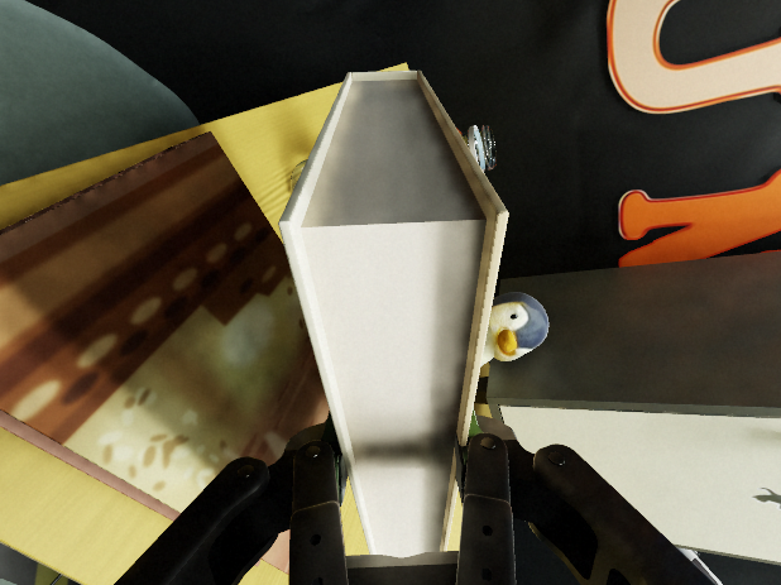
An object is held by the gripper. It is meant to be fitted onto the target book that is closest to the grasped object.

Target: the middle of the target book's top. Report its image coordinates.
x=256, y=367
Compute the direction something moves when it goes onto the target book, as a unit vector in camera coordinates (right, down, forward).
[-0.91, 0.10, 0.41]
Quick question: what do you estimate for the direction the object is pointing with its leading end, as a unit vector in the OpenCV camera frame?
[-1.00, 0.05, -0.03]
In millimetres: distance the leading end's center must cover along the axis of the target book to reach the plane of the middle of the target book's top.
90.1 mm
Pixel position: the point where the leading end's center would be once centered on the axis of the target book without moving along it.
x=369, y=367
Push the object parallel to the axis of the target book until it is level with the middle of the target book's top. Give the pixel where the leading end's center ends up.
x=247, y=342
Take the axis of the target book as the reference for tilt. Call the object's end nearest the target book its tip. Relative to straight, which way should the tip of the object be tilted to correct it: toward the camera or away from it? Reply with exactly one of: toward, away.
away
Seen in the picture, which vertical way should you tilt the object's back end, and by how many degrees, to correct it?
Down, 2°
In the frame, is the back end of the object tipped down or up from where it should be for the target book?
up
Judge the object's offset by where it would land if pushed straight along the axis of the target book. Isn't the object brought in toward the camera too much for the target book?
Yes
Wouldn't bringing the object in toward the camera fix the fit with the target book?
No
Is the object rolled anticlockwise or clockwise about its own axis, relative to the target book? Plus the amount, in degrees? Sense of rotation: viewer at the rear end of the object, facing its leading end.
Anticlockwise, 1°
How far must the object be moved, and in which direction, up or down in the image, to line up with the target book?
17.0 mm down
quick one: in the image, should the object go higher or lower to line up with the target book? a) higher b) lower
b
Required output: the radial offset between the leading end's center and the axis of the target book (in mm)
19.1 mm
